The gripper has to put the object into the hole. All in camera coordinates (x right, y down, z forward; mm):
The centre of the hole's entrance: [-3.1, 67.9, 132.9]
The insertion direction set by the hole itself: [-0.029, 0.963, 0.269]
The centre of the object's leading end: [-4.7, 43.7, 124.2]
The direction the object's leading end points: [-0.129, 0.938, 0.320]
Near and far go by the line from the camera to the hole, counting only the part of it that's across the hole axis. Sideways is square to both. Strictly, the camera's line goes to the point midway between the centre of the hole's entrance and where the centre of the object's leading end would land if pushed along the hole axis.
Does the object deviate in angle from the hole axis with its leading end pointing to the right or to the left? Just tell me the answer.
Left
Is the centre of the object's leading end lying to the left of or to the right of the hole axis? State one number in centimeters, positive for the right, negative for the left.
-0.24
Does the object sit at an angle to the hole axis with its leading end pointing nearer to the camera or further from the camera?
Further
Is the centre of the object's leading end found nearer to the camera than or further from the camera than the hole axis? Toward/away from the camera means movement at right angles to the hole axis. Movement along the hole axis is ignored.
Nearer
